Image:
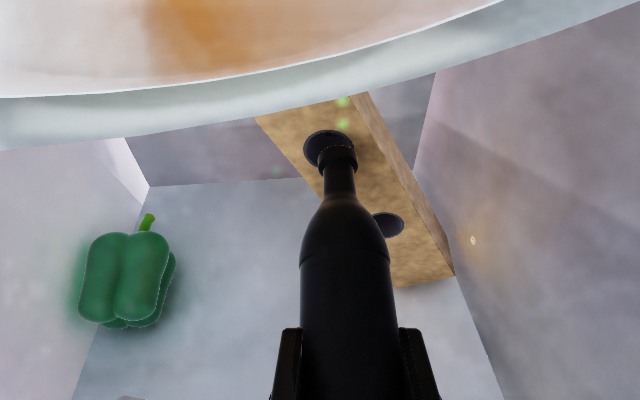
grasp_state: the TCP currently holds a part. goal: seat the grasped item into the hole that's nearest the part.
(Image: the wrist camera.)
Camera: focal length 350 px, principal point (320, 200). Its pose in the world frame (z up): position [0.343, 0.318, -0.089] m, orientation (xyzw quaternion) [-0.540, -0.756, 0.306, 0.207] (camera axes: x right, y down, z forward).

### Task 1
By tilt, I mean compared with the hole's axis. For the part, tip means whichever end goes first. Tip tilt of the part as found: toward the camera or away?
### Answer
As found, the tip is tilted 9° toward the camera.
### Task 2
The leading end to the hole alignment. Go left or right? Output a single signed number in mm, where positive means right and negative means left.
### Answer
-4.0
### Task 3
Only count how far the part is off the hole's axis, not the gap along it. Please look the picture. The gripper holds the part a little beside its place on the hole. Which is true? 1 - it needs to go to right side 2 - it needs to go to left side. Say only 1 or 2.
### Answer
2
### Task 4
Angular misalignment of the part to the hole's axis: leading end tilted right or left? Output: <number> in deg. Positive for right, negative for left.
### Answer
-5
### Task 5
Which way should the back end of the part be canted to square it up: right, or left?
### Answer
It should be canted left.
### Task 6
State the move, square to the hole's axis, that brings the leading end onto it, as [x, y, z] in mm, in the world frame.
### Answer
[1.1, -3.9, -1.0]
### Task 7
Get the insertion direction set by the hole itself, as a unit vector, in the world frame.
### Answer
[-0.96, -0.26, 0.00]
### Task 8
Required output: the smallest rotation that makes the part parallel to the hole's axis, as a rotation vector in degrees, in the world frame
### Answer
[2, -9, -5]
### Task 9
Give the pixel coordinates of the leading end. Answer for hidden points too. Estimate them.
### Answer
(337, 157)
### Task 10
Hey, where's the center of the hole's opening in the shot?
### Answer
(328, 151)
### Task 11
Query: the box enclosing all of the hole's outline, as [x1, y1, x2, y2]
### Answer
[306, 132, 351, 168]
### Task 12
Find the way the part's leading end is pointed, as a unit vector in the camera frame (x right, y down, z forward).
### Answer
[-0.02, -0.83, 0.56]
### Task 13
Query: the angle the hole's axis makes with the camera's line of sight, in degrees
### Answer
39
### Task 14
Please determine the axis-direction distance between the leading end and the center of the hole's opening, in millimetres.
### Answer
5.3
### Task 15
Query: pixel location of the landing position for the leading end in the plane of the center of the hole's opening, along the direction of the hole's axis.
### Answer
(337, 149)
